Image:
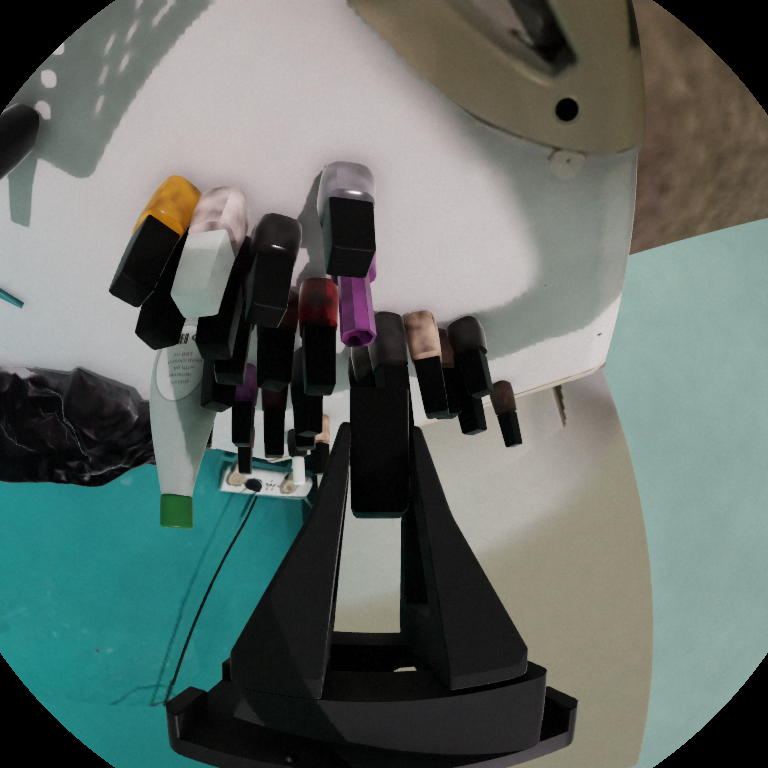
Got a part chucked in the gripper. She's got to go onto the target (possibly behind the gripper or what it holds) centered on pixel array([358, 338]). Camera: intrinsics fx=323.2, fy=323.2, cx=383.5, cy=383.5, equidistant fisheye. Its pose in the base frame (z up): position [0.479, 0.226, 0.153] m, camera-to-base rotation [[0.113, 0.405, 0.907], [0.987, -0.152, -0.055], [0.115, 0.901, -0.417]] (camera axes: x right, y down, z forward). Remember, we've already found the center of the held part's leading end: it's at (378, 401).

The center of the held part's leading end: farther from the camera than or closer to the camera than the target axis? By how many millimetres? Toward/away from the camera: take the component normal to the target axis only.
Closer, 6.5 mm
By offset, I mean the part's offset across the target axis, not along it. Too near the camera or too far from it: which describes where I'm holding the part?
Too near the camera.
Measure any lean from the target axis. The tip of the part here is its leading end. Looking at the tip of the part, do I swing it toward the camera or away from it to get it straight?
Toward
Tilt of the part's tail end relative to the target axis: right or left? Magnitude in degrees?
Left, 6 degrees
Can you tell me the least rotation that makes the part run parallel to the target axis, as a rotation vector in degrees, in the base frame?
[-5, 7, 0]
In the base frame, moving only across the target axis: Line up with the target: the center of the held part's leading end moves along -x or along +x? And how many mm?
+x, 5.9 mm
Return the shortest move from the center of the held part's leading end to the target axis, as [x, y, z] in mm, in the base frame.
[5.9, -5.8, 0.0]
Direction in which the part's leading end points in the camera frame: [-0.01, -0.85, 0.52]
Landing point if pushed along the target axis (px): (369, 328)
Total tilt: 9 degrees
